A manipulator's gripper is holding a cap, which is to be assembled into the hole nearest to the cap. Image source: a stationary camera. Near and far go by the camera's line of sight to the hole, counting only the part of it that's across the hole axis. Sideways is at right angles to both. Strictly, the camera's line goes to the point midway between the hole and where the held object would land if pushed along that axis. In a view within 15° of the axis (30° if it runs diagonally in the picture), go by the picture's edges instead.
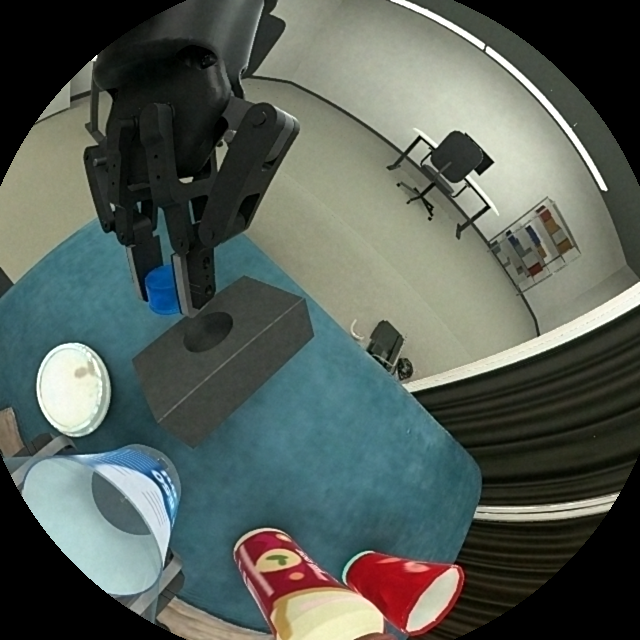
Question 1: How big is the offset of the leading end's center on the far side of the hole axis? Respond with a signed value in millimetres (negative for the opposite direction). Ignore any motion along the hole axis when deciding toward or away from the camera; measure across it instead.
+19.2

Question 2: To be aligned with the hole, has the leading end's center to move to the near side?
Yes

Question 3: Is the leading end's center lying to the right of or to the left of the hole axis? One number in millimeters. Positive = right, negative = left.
-8.4

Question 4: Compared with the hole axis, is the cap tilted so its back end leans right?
Yes

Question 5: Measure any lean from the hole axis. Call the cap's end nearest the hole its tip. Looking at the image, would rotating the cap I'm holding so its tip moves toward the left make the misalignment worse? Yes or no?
Yes
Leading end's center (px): [173, 299]
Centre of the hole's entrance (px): [207, 330]
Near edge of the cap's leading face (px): [179, 313]
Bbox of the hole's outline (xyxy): [183, 311, 233, 352]
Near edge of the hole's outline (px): [217, 344]
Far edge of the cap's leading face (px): [168, 288]
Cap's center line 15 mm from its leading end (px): [169, 277]
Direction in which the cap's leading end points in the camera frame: [-0.15, 0.80, 0.58]
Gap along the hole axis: 20.4 mm
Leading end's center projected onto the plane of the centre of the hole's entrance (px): [188, 324]
